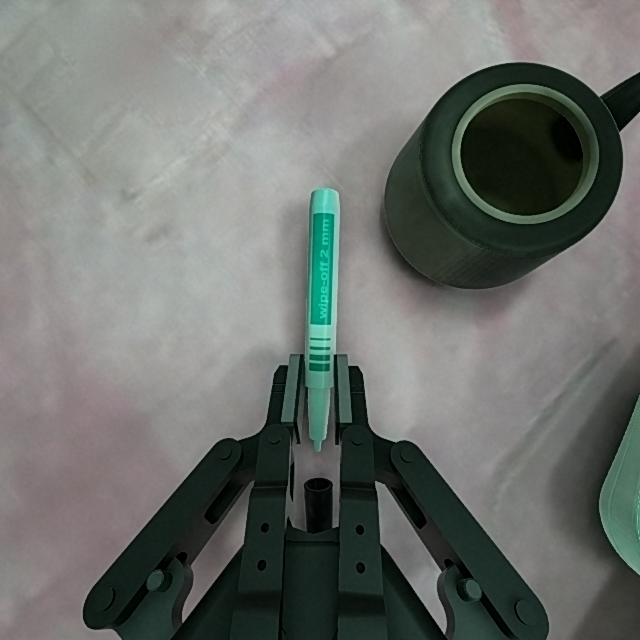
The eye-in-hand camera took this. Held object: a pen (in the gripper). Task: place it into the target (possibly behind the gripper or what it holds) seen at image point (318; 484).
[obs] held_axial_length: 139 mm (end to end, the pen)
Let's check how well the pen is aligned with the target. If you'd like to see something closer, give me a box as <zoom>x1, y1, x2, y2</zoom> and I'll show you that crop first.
<zoom>270, 370, 420, 520</zoom>
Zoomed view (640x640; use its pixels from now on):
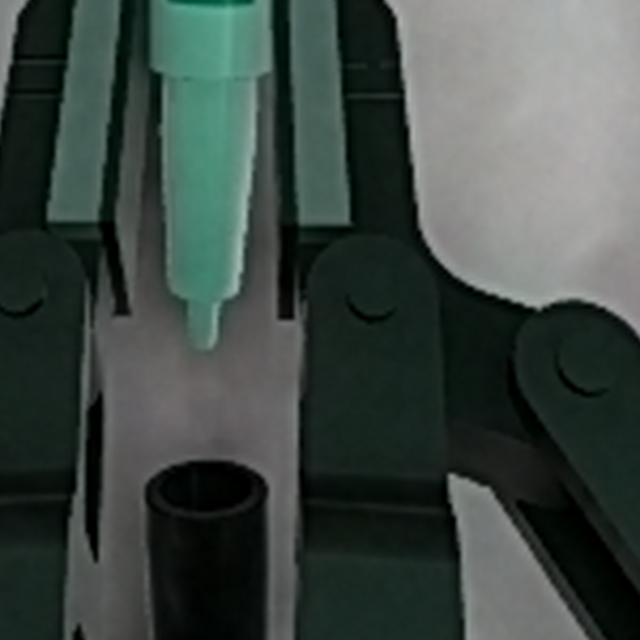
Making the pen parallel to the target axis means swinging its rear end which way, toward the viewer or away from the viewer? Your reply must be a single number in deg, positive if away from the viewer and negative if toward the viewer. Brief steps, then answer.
If it were straight, the pen would be seen about 70° from end-on
It's seen about 64° from end-on
Its rear end leans 70 - 64 = 6° toward the viewer, so its leading end points away from the viewer
Answer: 6
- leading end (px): (202, 347)
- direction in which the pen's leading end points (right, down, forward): [-0.03, 1.00, 0.05]
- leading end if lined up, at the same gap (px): (202, 342)
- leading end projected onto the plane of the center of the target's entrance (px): (205, 494)
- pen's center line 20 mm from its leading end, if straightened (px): (198, 189)
